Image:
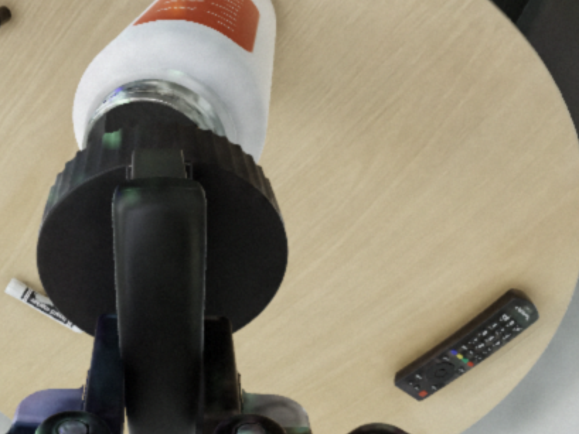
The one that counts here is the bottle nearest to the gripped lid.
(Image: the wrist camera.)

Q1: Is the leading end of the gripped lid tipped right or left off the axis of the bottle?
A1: Left
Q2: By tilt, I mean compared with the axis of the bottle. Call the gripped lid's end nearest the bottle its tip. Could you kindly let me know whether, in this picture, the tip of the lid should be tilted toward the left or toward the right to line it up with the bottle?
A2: The tip should be tilted toward the right.
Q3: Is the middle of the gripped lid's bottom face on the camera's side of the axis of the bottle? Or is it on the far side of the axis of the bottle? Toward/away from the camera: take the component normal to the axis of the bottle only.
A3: Camera's side
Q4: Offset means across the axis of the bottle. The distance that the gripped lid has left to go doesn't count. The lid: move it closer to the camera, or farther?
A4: Farther
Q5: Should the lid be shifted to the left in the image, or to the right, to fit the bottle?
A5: It should be shifted to the left.
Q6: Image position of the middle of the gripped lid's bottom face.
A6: x=160, y=224
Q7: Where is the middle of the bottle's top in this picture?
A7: x=147, y=162
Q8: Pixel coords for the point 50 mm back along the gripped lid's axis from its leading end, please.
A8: x=162, y=347
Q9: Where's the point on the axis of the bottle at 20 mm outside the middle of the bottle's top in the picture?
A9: x=134, y=187
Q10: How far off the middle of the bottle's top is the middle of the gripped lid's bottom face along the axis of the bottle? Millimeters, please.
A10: 59.7 mm
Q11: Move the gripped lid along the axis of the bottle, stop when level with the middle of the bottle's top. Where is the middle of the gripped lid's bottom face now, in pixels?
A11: x=194, y=139
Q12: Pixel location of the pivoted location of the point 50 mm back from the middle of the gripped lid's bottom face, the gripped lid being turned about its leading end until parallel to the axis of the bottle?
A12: x=110, y=341
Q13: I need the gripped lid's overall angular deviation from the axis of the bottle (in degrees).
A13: 13 degrees
